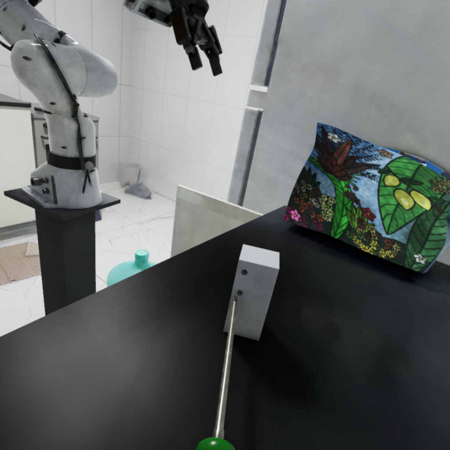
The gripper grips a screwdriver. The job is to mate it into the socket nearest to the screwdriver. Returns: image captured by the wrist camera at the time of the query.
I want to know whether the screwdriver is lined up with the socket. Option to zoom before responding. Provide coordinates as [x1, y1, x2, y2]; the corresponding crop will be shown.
[180, 250, 280, 350]
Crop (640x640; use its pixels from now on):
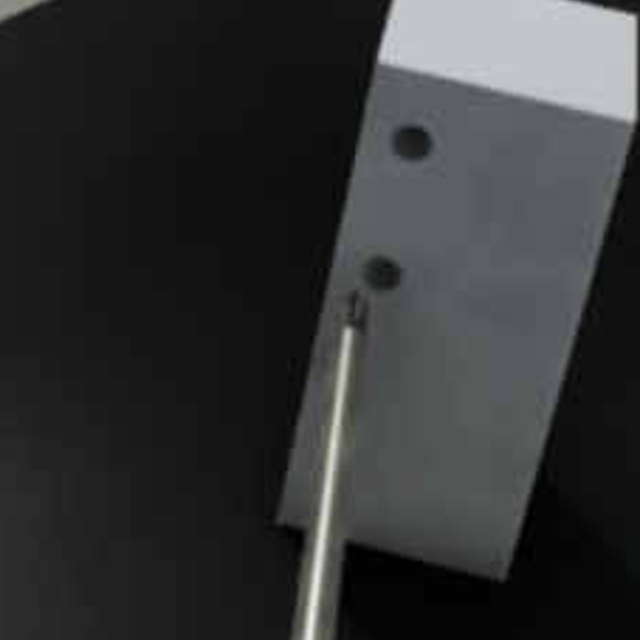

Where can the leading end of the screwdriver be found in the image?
[356, 293]

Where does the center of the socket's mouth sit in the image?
[381, 274]

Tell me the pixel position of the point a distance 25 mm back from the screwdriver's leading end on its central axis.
[343, 390]

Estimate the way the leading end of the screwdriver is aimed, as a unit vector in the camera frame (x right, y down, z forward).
[0.11, -0.38, 0.92]

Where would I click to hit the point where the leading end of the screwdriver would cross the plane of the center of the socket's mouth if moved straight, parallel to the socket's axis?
[362, 263]

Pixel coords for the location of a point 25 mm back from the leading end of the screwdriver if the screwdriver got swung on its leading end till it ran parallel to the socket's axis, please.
[332, 389]

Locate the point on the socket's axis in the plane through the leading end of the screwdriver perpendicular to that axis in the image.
[375, 303]

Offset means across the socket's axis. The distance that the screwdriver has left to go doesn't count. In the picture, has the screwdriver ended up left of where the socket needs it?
Yes

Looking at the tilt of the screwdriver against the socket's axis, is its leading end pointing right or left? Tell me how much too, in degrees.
4° left

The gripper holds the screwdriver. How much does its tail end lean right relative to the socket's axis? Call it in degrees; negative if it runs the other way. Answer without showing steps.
+4

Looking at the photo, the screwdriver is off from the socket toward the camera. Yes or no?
Yes

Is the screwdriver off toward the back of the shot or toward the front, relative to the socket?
Toward the front

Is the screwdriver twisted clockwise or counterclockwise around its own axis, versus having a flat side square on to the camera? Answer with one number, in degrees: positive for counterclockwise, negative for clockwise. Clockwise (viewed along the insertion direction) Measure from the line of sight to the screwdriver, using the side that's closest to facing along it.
-10

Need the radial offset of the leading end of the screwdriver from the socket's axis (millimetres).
3.7
